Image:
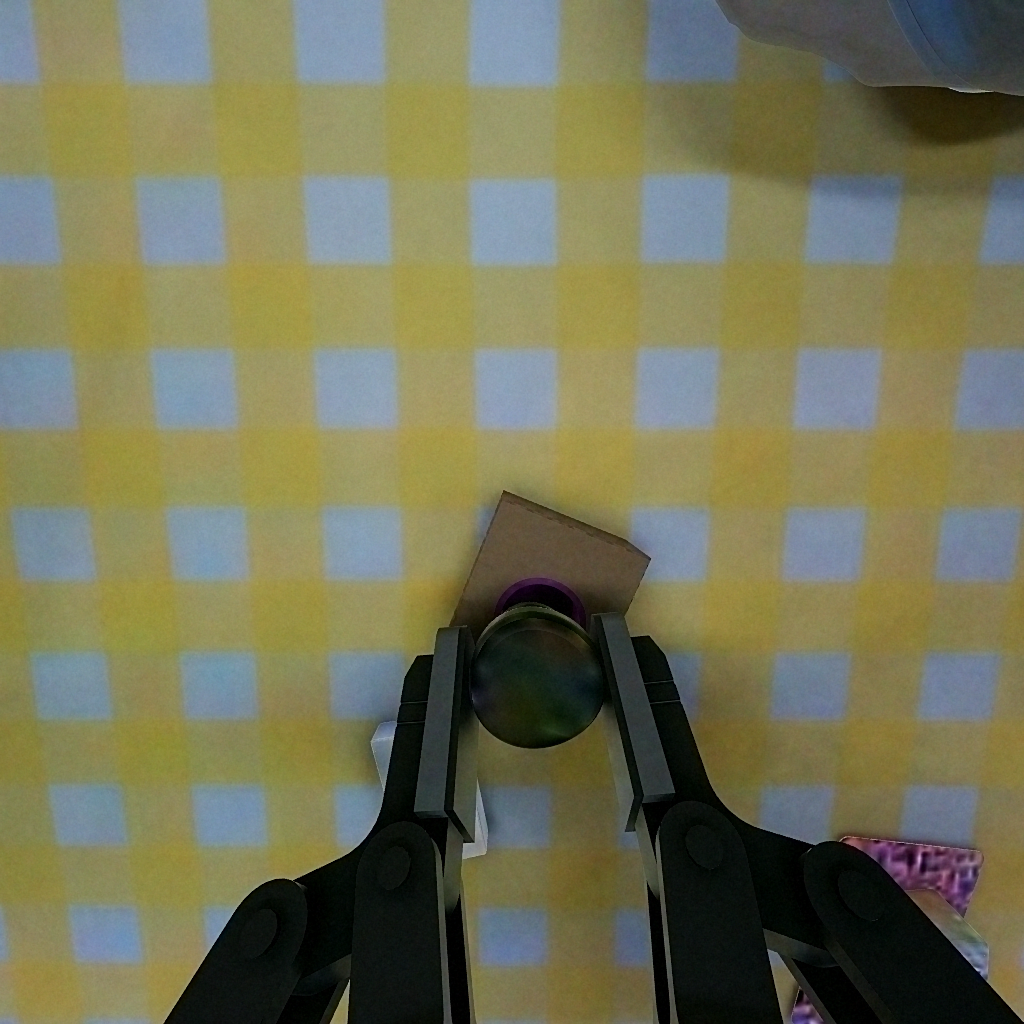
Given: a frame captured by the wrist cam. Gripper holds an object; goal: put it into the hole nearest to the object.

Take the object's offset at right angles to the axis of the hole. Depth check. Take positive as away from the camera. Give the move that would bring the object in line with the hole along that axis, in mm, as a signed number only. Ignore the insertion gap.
-1.1
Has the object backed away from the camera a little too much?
Yes
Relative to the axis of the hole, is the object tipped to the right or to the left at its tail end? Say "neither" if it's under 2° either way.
neither
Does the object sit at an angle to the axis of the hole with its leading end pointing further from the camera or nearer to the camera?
Further
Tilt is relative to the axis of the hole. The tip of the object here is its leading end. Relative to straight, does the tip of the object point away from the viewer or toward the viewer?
away
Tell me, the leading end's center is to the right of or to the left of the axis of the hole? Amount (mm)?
2.8 mm left
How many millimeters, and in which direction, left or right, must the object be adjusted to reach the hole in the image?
2.8 mm, right
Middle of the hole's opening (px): (539, 621)
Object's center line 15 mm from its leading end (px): (532, 658)
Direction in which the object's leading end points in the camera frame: [0.03, -0.06, 1.00]
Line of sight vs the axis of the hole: 22°
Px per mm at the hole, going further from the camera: 3.3
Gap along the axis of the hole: 7.7 mm
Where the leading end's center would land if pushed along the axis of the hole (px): (530, 626)
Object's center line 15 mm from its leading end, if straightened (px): (534, 662)
